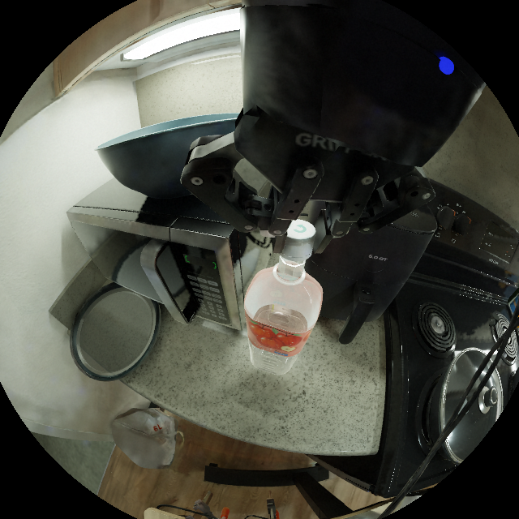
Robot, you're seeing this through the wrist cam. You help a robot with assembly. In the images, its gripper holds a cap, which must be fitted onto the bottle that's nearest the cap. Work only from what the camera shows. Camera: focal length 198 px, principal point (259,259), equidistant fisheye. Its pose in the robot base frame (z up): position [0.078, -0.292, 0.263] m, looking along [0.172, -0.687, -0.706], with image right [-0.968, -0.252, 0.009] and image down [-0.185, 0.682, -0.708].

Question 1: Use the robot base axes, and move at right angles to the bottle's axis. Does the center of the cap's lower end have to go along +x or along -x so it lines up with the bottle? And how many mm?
0.1 mm -x
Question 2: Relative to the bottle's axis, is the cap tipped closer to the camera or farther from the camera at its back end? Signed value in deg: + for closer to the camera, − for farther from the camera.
-1
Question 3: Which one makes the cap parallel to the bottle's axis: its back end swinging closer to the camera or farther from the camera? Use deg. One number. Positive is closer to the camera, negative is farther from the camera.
1
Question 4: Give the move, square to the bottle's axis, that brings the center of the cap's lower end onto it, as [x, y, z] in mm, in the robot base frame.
[-0.1, -0.3, 0.0]
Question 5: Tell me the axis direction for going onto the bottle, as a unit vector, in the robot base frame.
[0.00, 0.00, -1.00]
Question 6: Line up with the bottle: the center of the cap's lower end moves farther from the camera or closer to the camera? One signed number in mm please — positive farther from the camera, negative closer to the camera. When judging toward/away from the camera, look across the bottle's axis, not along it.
0.3
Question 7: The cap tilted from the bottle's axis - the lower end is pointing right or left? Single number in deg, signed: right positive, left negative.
1
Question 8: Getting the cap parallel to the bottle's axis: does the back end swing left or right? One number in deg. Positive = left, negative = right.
-1
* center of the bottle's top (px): (293,257)
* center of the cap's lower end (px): (294,249)
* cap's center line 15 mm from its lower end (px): (296,236)
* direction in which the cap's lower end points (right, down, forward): [0.00, 0.72, 0.69]
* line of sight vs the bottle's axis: 47 degrees
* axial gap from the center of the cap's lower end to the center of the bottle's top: 9.2 mm
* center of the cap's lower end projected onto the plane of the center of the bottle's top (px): (293,257)
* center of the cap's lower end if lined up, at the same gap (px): (294,249)
